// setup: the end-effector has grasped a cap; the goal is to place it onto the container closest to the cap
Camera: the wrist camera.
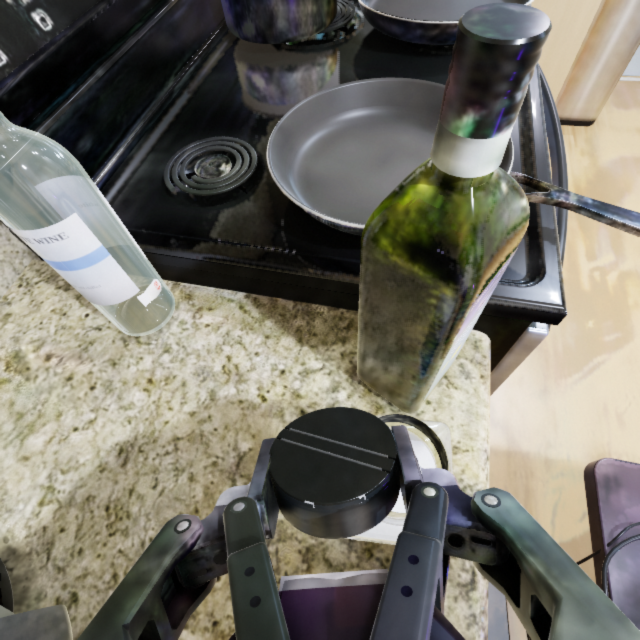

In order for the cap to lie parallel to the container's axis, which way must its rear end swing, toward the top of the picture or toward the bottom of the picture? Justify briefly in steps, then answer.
Leading end at (337, 480)
20 mm back along its center line: (331, 447)
If it were straight, that would be at (335, 473)
The difference has a component of 28.2 px toward the top of the picture
At about 2.52 px/mm, that's 28.2 / 2.52 = 11.2 mm
Its rear end leans asin(11.2 / 20) = 34° that way, so its leading end points toward the bottom of the picture
Final answer: down
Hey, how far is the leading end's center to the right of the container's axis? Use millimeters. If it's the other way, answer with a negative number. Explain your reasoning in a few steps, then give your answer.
Leading end at (337, 480), container at (399, 460)
Gap along the axis ≈ 22.1 mm
Pushed straight on, it lands at (338, 487)
Its miss has a component of 62.9 px left
Scale that way ≈ 1.98 px/mm
Offset = 62.9 / 1.98 = 31.8 mm
Final answer: -31.8
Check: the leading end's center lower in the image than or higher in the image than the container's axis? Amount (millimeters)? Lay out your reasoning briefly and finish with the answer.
Leading end at (337, 480), container at (399, 460)
Gap along the axis ≈ 22.1 mm
Pushed straight on, it lands at (338, 487)
Its miss has a component of 26.3 px toward the bottom of the picture
Scale that way ≈ 2.11 px/mm
Offset = 26.3 / 2.11 = 12.5 mm
Final answer: lower, 12.5 mm
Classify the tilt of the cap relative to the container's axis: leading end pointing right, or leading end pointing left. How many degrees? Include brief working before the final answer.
Leading end at (337, 480)
20 mm back along its center line: (331, 447)
If it were straight, that would be at (335, 473)
The difference has a component of 3.9 px left
At about 2.4 px/mm, that's 3.9 / 2.4 = 1.6 mm
Its rear end leans asin(1.6 / 20) = 5° that way, so its leading end points right
Final answer: right, 5 degrees
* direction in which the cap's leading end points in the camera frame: [0.14, 0.90, 0.41]
